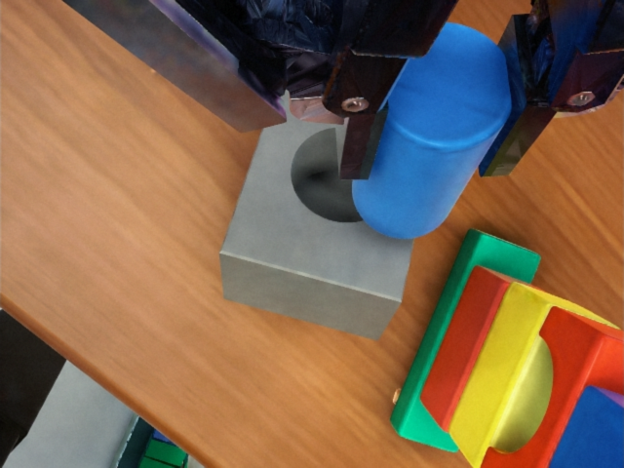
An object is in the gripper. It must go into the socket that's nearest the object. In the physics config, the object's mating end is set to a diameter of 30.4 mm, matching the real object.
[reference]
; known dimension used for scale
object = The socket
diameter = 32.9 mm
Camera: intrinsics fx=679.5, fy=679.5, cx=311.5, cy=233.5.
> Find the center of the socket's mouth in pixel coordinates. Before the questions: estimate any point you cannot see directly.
(344, 173)

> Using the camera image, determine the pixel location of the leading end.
(402, 190)

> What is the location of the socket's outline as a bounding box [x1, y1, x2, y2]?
[290, 127, 398, 222]

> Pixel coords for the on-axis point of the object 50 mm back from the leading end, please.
(436, 108)

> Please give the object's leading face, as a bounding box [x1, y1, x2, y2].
[351, 143, 453, 239]

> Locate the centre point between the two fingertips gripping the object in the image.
(420, 142)

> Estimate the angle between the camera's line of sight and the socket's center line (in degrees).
31°

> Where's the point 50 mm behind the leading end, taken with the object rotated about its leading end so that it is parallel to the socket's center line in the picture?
(447, 84)

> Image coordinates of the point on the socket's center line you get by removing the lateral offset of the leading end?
(346, 167)

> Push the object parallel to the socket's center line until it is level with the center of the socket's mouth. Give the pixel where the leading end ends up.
(400, 196)

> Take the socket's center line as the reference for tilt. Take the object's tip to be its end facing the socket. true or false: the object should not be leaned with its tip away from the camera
true

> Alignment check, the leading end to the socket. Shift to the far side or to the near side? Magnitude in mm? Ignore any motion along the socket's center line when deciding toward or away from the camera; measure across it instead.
far side, 1.6 mm

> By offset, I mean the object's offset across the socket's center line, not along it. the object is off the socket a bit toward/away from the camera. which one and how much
toward, 1.6 mm

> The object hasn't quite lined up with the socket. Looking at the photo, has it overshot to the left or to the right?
It has overshot to the right.

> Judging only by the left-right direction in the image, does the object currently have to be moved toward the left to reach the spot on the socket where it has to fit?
Yes

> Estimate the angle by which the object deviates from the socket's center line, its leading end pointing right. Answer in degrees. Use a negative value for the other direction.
1
